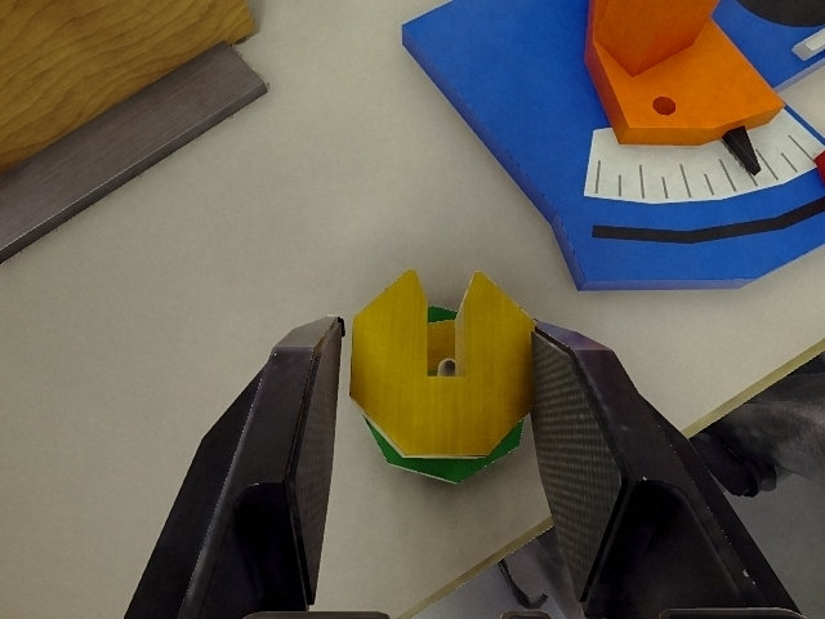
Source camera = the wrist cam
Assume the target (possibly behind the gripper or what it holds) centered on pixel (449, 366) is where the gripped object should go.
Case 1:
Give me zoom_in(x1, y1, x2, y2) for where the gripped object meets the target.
zoom_in(310, 270, 540, 500)
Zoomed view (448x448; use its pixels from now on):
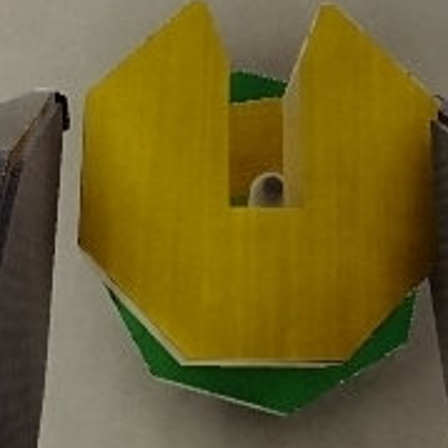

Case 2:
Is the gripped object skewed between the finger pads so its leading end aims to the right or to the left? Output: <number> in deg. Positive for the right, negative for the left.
-1

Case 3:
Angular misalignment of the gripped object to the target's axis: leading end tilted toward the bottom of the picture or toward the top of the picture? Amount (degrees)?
2 degrees up

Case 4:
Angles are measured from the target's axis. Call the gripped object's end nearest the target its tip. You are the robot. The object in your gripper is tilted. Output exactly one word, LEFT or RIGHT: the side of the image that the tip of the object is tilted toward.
LEFT

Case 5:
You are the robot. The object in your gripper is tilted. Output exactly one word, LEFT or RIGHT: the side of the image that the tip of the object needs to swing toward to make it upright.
RIGHT

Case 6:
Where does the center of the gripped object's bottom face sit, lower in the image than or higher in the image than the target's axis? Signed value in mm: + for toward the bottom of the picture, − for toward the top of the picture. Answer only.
5.8

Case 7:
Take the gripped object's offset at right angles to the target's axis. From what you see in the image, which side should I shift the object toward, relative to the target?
The right

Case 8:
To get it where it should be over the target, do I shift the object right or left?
right

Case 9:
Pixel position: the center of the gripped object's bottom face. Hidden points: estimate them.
[251, 196]

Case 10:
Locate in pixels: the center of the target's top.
[272, 187]

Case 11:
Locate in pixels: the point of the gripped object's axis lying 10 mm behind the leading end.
[261, 177]

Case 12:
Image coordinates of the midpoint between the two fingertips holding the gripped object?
[256, 97]

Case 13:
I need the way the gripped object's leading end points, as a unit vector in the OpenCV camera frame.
[-0.06, 0.31, 0.95]

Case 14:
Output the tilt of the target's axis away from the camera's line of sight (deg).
14

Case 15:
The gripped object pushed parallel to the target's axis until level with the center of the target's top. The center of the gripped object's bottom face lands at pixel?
[245, 231]
